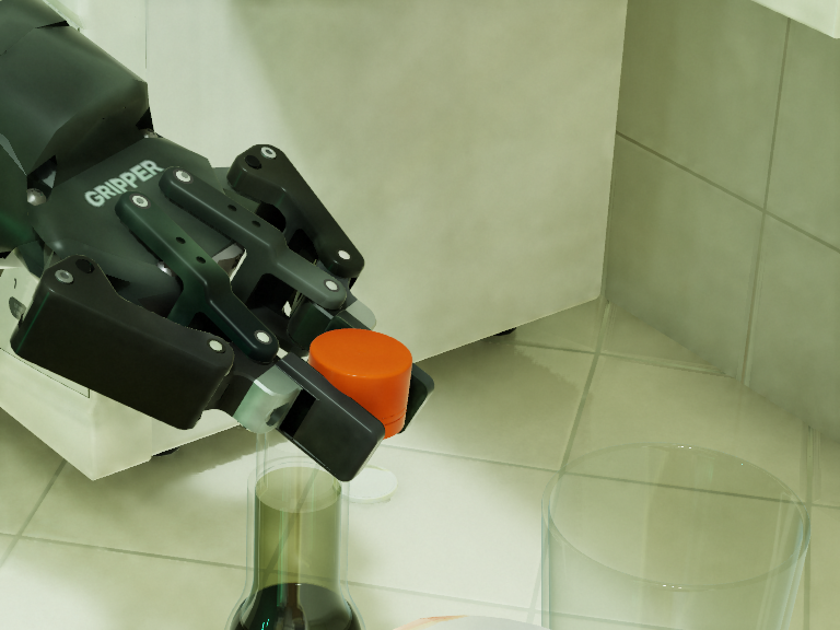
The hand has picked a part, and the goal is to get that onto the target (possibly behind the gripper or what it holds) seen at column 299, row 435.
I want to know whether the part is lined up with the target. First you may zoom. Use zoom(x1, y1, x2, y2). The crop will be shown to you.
zoom(170, 260, 470, 560)
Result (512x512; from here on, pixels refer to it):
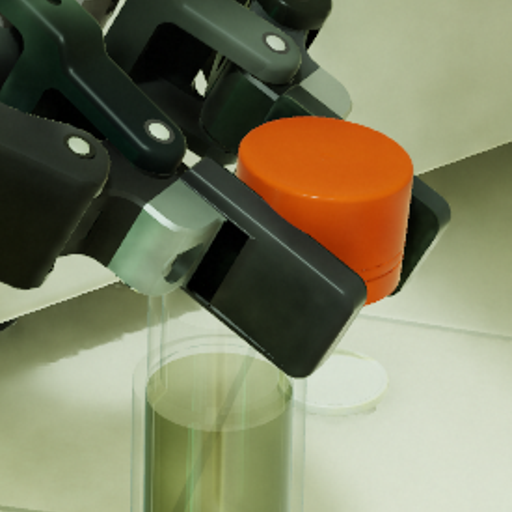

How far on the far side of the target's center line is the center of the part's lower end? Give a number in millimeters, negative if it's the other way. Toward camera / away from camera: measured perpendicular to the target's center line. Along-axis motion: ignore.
2

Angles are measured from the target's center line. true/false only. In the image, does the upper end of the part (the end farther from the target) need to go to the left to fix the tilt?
true

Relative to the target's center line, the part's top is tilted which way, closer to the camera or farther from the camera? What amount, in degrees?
farther, 1°

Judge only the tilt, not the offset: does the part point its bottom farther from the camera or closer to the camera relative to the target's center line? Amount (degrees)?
closer, 1°

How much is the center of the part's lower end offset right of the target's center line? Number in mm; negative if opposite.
16

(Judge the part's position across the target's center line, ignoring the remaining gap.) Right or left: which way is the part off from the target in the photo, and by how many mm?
Right, 16 mm

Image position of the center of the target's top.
(221, 298)

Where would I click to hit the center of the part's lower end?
(312, 266)

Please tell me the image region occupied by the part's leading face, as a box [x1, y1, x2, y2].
[224, 223, 399, 312]

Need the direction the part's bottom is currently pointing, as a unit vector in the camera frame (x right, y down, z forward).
[-0.13, 0.89, 0.44]

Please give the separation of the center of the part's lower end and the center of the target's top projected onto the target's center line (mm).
6 mm

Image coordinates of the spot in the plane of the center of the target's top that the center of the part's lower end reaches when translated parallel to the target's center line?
(311, 295)
